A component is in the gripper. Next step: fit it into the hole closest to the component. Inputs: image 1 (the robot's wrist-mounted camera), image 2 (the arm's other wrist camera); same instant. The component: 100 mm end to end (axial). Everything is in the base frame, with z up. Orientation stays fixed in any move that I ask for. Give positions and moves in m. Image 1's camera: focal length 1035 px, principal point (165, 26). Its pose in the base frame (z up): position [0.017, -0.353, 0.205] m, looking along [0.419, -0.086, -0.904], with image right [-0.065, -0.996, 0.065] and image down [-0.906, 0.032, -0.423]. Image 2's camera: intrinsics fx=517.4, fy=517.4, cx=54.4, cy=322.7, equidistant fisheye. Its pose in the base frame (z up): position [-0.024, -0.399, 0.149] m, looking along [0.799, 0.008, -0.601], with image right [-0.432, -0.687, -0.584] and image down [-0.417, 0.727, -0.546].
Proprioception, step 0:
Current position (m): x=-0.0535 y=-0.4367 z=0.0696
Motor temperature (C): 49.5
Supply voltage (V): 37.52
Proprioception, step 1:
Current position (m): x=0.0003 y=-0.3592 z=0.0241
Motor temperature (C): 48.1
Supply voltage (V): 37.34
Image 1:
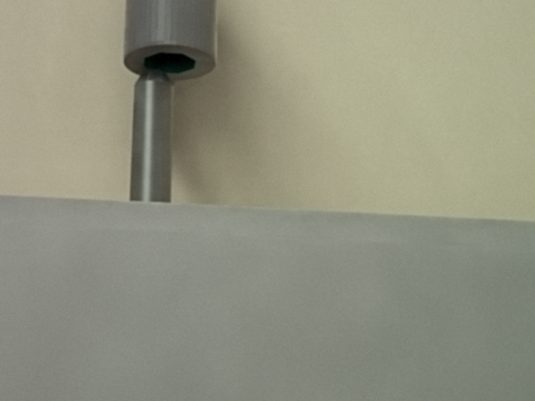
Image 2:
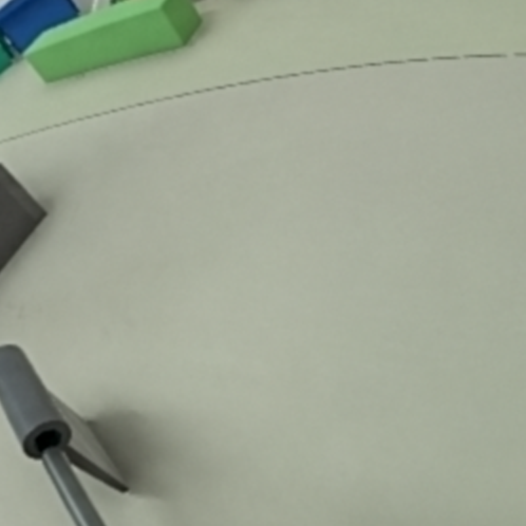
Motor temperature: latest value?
48.1 C

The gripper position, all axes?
x=0.0003 y=-0.3592 z=0.0241
